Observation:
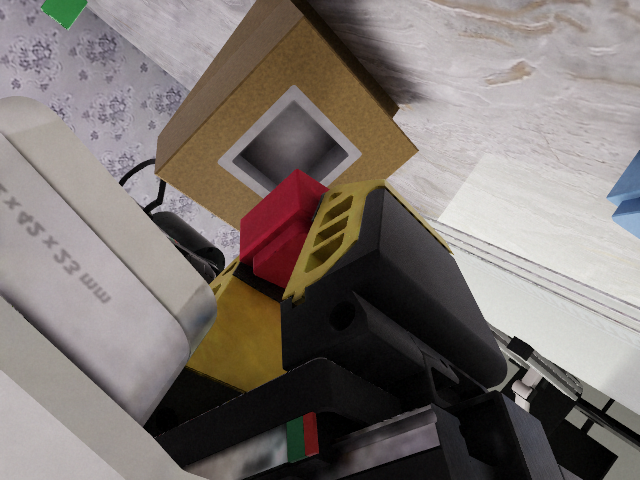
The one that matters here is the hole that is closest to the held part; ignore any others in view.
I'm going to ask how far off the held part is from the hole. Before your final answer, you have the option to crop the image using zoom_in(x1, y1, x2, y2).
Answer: zoom_in(180, 50, 470, 340)
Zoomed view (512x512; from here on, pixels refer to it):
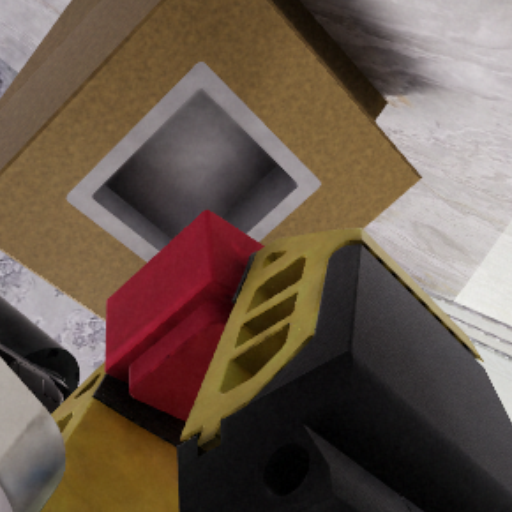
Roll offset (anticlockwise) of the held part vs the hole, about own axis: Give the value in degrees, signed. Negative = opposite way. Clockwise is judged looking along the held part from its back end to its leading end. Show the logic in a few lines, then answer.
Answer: Across its leading end, its midline runs from (164, 332) to (266, 247)
Matched to the hole, that would run from (158, 328) to (272, 251)
So it's rolled about 7° anticlockwise
Answer: 7
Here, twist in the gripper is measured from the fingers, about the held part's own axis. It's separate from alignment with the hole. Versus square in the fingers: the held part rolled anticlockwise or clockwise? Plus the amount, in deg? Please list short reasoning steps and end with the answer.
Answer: Across its leading end, its midline runs from (164, 332) to (266, 247)
Square in the fingers, that would run from (158, 328) to (272, 251)
So it's rolled about 6° anticlockwise
Answer: 6° anticlockwise
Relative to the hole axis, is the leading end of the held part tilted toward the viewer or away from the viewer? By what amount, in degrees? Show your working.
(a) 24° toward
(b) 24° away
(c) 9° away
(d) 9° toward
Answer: If it were straight, the held part would be seen about 36° from end-on
It's seen about 45° from end-on
Its back end leans 45 - 36 = 9° away from the viewer, so its leading end points toward the viewer
Answer: d
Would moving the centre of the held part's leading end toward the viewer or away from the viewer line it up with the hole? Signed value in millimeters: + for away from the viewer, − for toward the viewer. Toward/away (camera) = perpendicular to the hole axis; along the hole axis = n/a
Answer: -3.9
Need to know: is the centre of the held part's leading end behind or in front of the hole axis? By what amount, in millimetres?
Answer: 3.9 mm behind
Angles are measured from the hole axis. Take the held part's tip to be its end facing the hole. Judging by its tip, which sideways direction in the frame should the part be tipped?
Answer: Left
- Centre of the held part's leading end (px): (213, 291)
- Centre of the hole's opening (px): (197, 190)
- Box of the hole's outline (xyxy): [90, 86, 299, 280]
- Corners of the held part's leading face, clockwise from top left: (104, 301), (206, 207), (320, 282), (218, 360)
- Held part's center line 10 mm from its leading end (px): (216, 327)
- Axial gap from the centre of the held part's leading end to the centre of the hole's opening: 34.7 mm
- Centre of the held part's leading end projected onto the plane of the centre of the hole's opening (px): (184, 211)
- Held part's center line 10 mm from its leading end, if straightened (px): (223, 319)
